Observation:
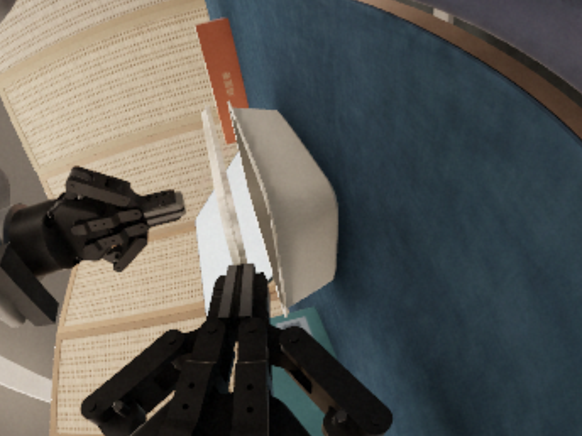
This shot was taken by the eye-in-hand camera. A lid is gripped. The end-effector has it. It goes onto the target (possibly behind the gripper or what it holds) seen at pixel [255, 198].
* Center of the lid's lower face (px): [233, 204]
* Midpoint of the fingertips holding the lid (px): [243, 284]
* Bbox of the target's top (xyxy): [225, 93, 287, 331]
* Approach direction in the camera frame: [0.97, -0.24, -0.07]
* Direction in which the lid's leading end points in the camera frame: [0.97, -0.23, -0.05]
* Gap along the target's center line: 18.8 mm
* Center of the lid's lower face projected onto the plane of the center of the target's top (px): [255, 199]
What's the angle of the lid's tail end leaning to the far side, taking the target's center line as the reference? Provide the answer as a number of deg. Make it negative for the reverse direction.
-1.2
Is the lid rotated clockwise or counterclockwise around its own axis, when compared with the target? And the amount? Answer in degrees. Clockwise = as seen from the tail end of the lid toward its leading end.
0.9° counterclockwise
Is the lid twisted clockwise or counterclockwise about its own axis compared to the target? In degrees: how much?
0.9° counterclockwise
